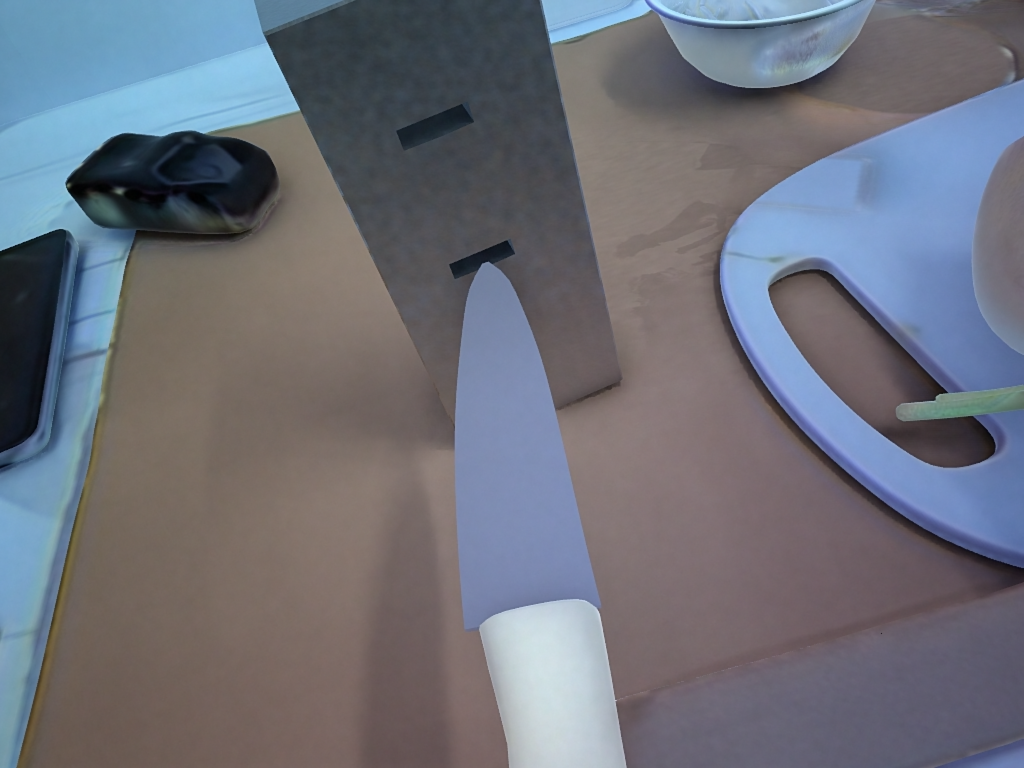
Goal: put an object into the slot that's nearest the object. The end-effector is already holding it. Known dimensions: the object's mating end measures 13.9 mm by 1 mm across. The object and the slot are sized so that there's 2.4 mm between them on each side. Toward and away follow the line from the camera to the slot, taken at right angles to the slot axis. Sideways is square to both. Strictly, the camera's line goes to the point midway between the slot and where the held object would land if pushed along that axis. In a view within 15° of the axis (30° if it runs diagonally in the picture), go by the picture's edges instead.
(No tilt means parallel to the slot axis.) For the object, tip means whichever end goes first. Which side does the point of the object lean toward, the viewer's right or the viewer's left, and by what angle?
The viewer's right, 12°

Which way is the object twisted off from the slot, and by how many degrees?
Clockwise, 9°

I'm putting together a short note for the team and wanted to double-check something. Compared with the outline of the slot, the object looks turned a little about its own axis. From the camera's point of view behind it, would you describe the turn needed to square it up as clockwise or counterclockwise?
Counterclockwise

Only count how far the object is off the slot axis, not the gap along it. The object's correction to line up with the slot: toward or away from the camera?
Away
